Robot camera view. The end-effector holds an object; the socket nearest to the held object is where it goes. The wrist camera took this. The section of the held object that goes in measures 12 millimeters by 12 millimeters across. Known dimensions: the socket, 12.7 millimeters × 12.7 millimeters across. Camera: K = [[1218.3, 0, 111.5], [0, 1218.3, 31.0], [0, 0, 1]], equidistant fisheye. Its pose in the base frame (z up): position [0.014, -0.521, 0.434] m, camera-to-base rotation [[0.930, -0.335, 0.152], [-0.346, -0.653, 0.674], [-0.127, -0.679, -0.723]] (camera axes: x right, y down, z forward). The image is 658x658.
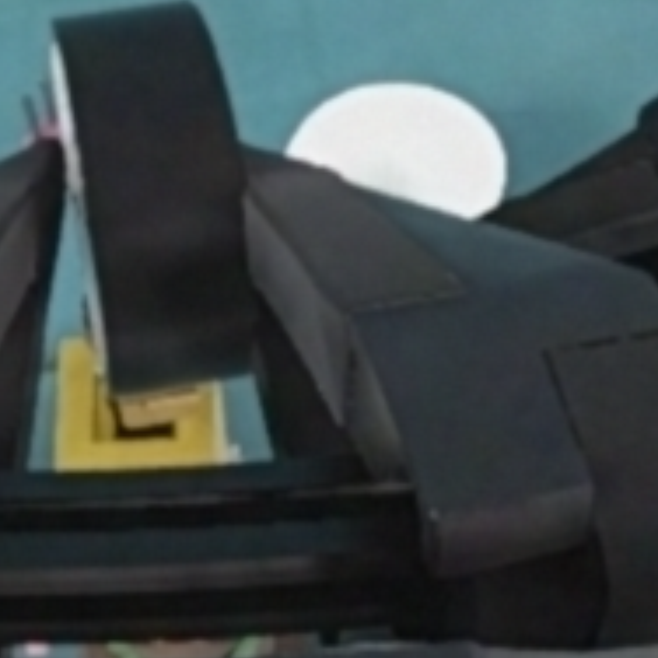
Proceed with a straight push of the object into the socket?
Not yet. Tilt the object's rear end 5.2 degrees left and 3.6 degrees towards the camera, pivoting on its leading end. Turn it 10.6 degrees clockwise, as seen from its rear end. Move the object 3 mm left and 2 mm away from the camera. Then slide it straight in.
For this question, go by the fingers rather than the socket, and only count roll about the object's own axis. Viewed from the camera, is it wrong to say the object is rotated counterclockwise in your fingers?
No
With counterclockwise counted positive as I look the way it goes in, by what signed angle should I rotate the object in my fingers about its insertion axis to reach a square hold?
-8.5°
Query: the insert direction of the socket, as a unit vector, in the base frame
[0.00, 0.00, -1.00]
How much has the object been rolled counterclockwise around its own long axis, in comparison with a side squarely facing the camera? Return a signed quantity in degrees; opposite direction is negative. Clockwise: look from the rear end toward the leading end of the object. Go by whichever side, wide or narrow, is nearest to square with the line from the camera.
8.1
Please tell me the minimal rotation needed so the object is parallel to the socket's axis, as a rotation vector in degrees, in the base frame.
[3, -6, 0]
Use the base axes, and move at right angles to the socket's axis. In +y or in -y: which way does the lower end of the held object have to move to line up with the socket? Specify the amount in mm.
+y, 3 mm
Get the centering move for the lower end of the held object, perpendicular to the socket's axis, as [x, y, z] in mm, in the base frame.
[-3.0, 2.8, 0.0]
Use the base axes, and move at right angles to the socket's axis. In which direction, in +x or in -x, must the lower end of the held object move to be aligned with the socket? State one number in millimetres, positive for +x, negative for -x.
-3
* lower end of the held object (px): (155, 397)
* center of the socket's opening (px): (135, 403)
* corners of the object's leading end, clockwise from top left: (116, 374), (182, 363), (195, 420), (127, 431)
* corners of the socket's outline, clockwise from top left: (97, 370), (174, 367), (175, 437), (95, 440)
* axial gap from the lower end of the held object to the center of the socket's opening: 5 mm
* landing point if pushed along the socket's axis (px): (158, 410)
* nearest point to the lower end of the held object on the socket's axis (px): (132, 389)
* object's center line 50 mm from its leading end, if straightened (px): (117, 227)
